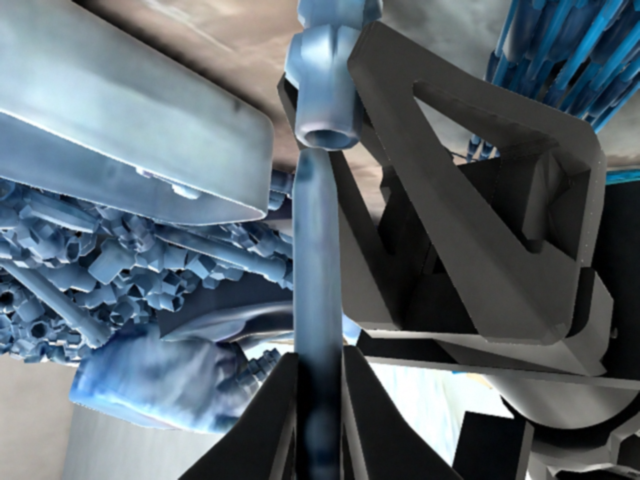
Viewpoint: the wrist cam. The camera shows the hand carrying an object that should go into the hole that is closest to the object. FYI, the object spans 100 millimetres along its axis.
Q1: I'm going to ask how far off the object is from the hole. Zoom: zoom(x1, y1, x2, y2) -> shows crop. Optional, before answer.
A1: zoom(200, 110, 460, 370)
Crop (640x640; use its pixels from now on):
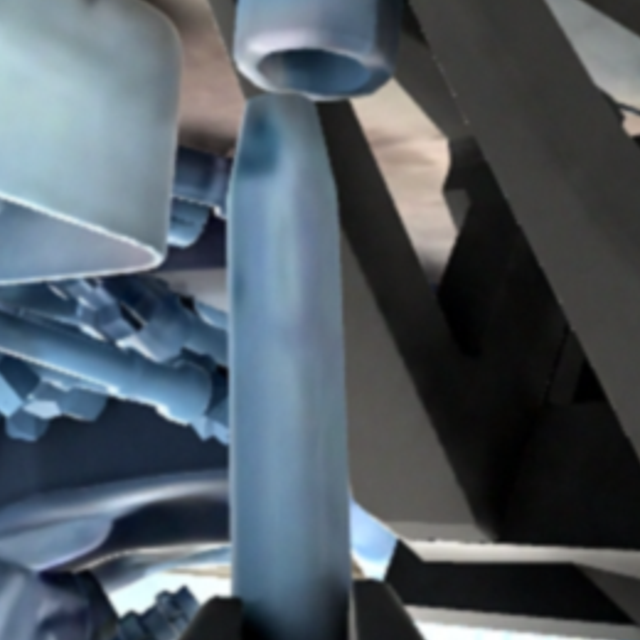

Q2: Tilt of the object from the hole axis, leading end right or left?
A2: left

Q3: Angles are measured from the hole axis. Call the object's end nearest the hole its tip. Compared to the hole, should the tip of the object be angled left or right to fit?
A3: Right.

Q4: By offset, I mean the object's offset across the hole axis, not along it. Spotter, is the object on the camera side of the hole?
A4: No

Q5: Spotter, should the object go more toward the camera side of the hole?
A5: Yes

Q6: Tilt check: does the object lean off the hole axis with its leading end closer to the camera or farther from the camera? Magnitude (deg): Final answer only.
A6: farther, 1°

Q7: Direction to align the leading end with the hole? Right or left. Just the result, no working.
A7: right

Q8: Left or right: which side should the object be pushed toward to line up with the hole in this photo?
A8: right
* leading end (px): (279, 105)
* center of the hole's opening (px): (314, 71)
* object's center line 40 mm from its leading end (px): (290, 530)
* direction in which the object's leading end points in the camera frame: [-0.03, -0.98, 0.21]
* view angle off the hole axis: 68°
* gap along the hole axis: 0.0022 m
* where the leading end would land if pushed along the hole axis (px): (281, 84)
